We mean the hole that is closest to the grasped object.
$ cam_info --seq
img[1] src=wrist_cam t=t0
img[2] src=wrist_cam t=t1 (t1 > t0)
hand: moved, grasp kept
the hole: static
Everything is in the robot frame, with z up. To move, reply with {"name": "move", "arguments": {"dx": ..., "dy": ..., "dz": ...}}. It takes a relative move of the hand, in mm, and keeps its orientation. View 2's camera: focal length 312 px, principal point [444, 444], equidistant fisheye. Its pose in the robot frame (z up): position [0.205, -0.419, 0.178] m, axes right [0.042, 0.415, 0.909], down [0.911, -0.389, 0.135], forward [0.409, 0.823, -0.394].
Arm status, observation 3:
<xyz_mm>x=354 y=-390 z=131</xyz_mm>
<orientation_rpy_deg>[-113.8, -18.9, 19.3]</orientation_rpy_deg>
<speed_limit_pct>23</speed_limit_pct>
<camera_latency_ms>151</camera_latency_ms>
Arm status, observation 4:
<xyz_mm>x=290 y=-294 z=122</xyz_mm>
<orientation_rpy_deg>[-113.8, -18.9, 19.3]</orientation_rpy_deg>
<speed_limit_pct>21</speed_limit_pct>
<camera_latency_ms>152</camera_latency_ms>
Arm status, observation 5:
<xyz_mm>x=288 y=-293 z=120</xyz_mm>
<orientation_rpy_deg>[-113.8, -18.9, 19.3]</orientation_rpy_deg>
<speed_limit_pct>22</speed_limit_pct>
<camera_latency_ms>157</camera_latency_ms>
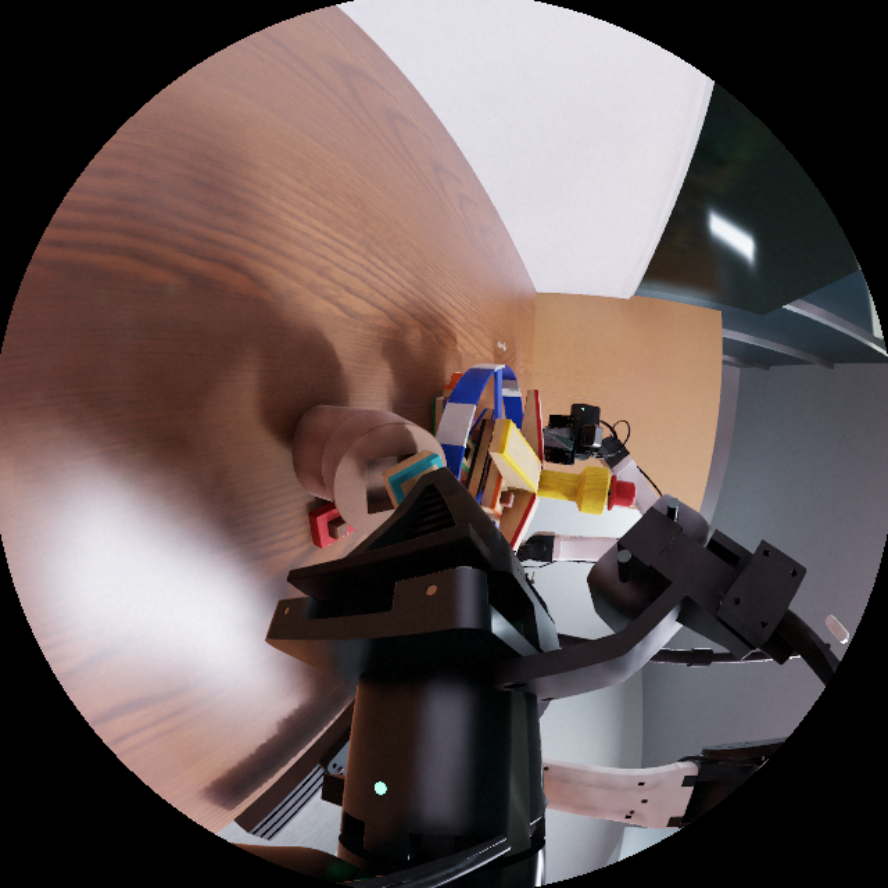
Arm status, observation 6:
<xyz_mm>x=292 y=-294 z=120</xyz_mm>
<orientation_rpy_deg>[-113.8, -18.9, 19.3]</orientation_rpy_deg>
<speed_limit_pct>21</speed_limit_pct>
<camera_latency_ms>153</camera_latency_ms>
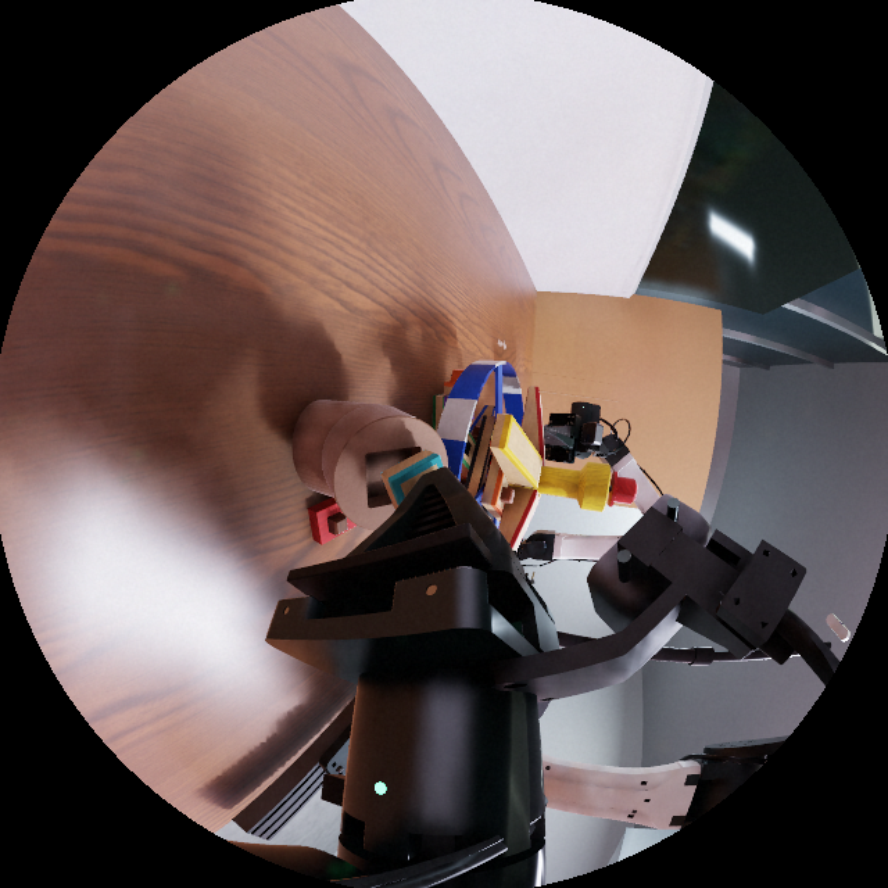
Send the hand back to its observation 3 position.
{"name": "move", "arguments": {"dx": 62, "dy": -96, "dz": 11}}
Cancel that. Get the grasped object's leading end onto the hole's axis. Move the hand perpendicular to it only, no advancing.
{"name": "move", "arguments": {"dx": -2, "dy": -6, "dz": -4}}
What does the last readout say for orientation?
[-113.8, -18.9, 19.3]
